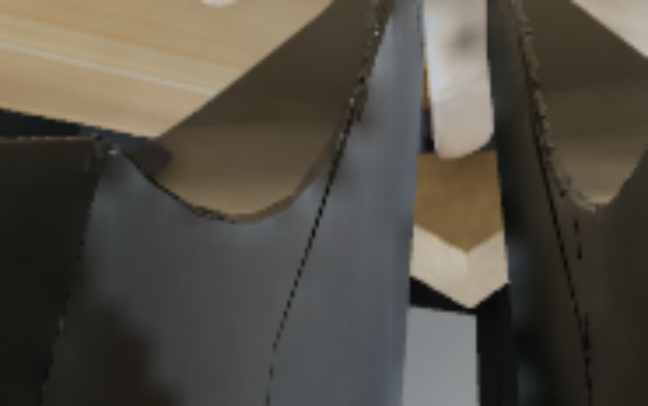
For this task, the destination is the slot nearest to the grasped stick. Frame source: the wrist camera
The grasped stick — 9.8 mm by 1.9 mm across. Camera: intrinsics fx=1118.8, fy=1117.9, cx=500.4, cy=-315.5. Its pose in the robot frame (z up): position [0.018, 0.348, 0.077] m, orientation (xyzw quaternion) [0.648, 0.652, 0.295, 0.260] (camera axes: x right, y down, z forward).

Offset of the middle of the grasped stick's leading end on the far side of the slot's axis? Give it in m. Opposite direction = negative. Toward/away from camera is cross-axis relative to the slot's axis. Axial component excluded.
-0.0070
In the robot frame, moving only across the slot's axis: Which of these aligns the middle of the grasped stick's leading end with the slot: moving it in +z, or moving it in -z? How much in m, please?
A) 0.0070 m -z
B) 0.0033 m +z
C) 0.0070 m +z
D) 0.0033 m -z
A
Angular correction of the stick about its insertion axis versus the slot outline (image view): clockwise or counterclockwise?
clockwise
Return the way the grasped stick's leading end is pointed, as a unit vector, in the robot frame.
[1.00, 0.03, 0.05]
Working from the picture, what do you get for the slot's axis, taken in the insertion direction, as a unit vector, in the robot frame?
[1.00, 0.02, 0.00]
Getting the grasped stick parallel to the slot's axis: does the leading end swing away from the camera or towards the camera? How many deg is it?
Away, 3 deg
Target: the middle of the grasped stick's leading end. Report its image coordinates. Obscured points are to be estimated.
(464, 150)
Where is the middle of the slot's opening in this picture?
(463, 129)
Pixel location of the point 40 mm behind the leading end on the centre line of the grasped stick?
(456, 28)
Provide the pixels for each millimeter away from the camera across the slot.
5.6
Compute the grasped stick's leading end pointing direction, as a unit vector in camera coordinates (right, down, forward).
[0.00, 0.73, 0.69]
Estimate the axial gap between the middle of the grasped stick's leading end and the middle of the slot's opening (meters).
0.0085 m
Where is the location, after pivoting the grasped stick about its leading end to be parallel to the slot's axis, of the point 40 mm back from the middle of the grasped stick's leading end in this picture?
(458, 41)
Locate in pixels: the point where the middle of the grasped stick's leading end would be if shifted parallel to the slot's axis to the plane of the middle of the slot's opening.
(465, 169)
